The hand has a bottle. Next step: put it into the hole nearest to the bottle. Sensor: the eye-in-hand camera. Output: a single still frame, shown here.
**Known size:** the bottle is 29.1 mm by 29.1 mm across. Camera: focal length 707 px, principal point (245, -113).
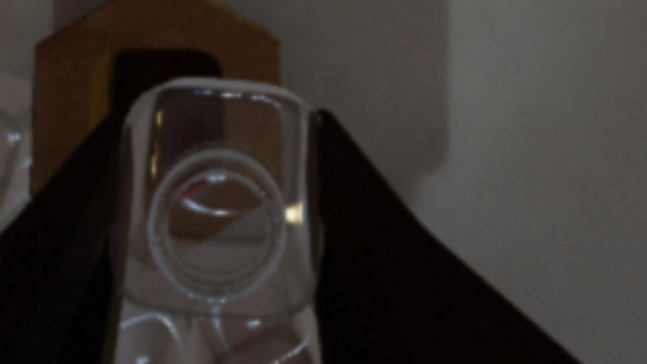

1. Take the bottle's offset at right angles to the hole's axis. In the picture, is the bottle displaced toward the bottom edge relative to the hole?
Yes

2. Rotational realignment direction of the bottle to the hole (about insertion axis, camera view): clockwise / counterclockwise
counterclockwise

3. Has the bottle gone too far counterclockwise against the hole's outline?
No

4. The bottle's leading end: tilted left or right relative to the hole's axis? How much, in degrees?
Left, 1°

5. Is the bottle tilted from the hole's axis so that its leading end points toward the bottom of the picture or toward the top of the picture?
Down

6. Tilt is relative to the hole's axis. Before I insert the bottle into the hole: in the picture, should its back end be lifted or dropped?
Dropped

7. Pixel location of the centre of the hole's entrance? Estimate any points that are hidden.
(156, 117)

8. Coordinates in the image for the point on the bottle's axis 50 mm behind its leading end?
(218, 215)

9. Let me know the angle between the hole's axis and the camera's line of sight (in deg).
12°

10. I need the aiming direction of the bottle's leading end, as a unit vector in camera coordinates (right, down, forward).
[-0.02, 0.23, 0.97]

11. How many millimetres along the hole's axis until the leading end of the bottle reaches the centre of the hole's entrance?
Unclear from nearly end-on: roughly 14 to 31 mm. A side view would settle it.

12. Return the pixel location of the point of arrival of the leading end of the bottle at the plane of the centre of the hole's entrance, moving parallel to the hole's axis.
(226, 135)
